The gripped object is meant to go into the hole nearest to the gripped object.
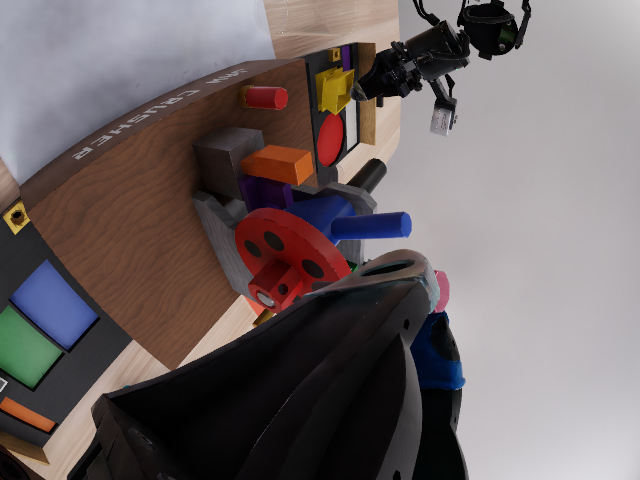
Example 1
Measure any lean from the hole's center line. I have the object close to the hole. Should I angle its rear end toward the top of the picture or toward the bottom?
Top
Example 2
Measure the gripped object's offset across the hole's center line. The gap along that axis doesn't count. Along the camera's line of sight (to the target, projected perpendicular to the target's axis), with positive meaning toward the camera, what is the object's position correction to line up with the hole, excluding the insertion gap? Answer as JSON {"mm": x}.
{"mm": -3.3}
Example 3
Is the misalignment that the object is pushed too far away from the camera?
No
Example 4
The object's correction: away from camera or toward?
Away from the camera.
